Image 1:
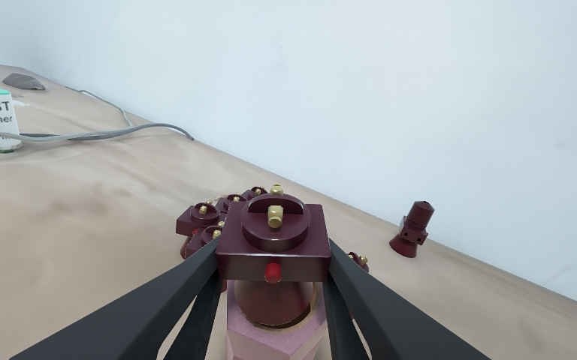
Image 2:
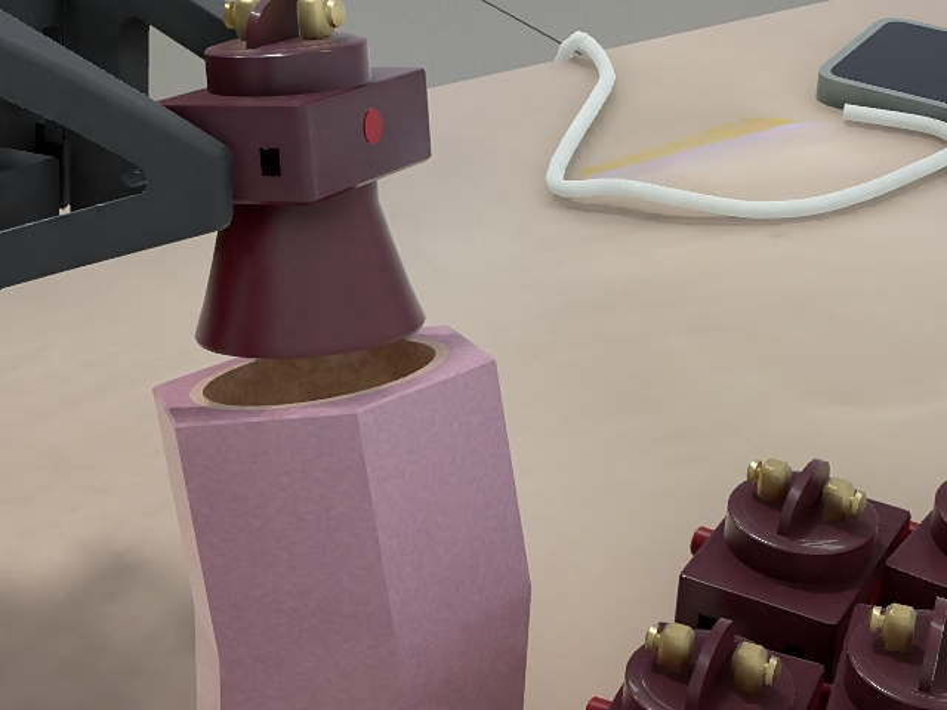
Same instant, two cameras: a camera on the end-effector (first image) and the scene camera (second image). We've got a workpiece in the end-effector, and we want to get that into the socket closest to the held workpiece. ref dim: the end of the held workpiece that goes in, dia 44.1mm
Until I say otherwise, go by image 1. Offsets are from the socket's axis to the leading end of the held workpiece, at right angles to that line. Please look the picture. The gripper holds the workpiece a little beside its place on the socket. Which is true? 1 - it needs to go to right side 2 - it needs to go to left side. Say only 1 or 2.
1

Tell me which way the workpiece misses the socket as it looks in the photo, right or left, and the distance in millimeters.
Left, 3.0 millimeters

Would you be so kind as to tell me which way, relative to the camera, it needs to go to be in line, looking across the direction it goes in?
Away from the camera

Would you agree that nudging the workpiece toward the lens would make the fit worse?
Yes

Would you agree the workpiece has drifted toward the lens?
Yes

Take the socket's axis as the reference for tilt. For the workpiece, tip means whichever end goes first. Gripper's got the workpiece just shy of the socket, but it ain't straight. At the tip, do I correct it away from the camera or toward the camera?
Away
